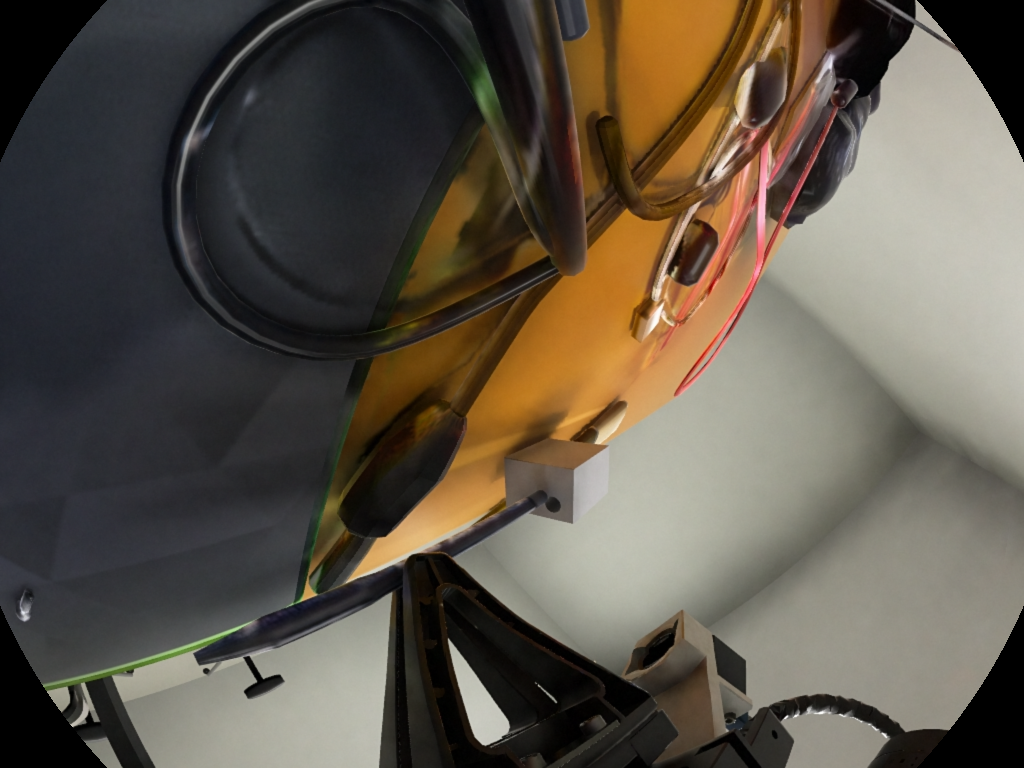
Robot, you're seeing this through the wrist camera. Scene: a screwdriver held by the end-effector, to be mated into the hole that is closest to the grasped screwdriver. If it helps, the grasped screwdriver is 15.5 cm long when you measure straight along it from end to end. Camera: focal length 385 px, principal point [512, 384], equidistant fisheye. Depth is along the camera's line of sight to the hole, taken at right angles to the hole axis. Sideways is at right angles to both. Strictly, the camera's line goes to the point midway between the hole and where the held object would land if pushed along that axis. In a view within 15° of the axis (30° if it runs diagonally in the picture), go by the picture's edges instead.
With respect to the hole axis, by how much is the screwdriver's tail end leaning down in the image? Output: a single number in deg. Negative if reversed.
-1

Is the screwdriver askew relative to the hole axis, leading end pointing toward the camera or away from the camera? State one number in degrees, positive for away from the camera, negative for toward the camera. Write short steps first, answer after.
Leading end at [541, 496]
50 mm back along its center line: [480, 531]
If it were straight, that would be at [472, 539]
The difference has a component of 10.1 px toward the camera
At about 1.71 px/mm, that's 10.1 / 1.71 = 5.9 mm
Its tail end leans asin(5.9 / 50) = 7° that way, so its leading end points away from the camera
=> 7

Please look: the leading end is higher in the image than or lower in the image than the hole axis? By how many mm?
higher, 6.4 mm
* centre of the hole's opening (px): [552, 504]
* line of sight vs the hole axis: 37°
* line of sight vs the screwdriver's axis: 31°
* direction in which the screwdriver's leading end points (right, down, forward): [0.51, -0.02, 0.86]
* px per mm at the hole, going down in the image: 2.0
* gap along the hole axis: 2.3 mm
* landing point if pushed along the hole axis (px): [543, 495]
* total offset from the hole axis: 6.5 mm
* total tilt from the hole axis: 7°
